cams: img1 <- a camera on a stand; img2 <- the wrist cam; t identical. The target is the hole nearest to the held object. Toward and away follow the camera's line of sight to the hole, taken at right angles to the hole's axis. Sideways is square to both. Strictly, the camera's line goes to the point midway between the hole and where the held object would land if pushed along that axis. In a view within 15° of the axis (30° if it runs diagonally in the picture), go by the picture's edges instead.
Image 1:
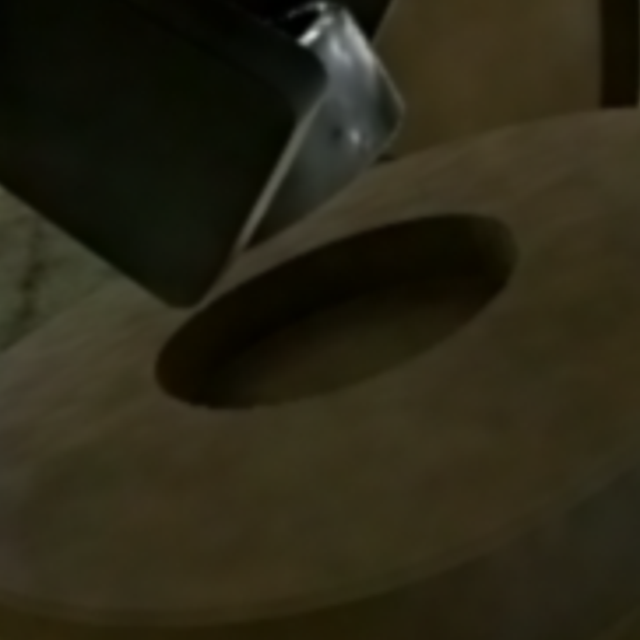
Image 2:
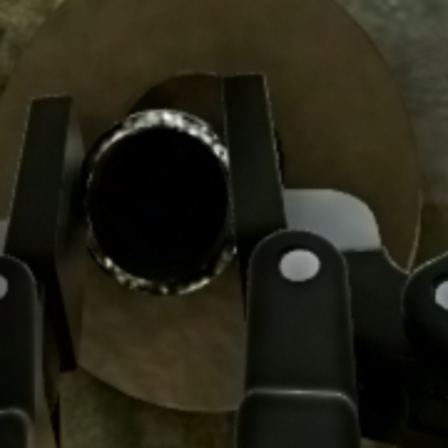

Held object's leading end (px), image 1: (267, 184)
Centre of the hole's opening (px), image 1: (334, 302)
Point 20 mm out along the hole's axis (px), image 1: (259, 91)
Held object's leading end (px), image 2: (163, 194)
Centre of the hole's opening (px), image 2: (192, 162)
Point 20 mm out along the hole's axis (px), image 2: (170, 161)
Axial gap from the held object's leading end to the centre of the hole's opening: 10.9 mm
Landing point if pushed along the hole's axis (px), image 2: (175, 193)
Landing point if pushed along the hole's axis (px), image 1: (305, 290)

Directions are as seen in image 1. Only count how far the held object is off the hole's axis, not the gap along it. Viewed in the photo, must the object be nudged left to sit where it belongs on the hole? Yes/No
No

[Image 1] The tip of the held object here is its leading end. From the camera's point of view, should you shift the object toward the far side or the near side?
The near side

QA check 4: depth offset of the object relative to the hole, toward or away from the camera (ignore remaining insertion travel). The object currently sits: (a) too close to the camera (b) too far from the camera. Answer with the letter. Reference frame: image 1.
b

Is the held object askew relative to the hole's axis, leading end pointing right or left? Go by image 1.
Right

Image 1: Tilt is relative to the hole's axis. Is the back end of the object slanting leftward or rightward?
It slants leftward.

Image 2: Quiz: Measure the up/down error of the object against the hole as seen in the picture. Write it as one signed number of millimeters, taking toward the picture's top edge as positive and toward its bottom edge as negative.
-5.2 mm
